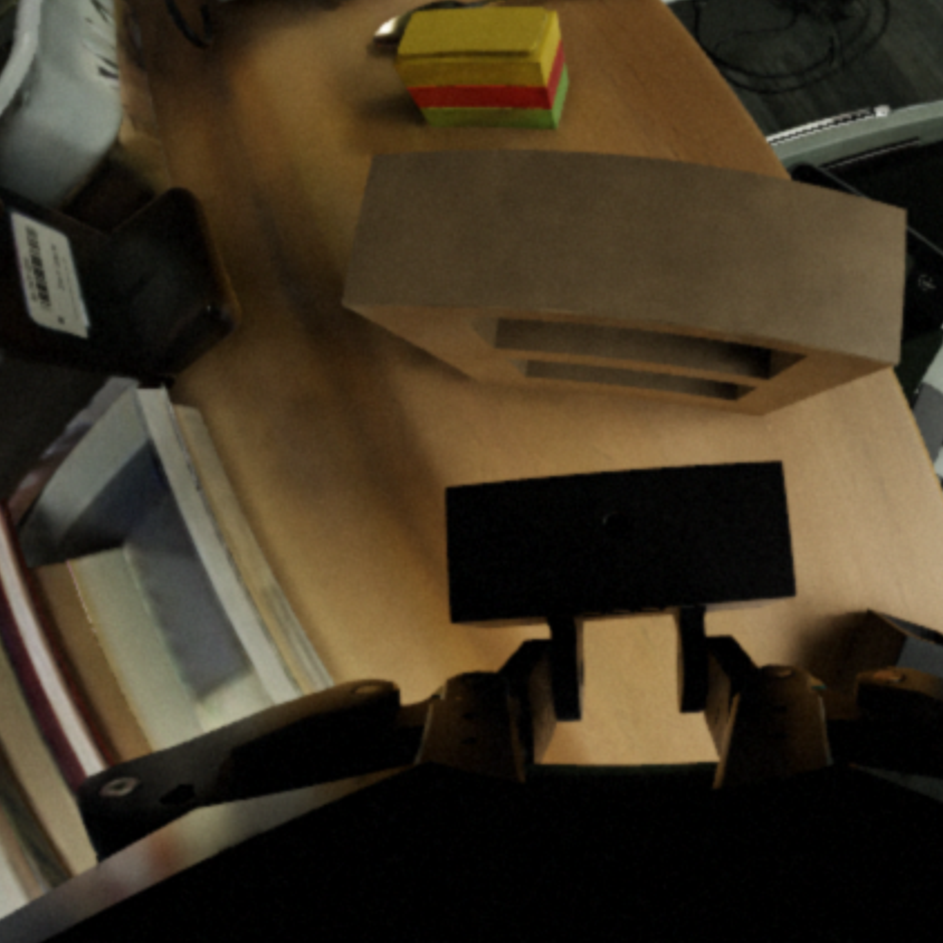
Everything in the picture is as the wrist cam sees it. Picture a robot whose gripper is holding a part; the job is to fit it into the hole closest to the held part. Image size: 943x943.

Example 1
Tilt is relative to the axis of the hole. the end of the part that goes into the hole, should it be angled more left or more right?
right

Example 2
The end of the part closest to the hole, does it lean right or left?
It leans left.

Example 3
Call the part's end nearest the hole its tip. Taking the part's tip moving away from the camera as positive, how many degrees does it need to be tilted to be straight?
-17°
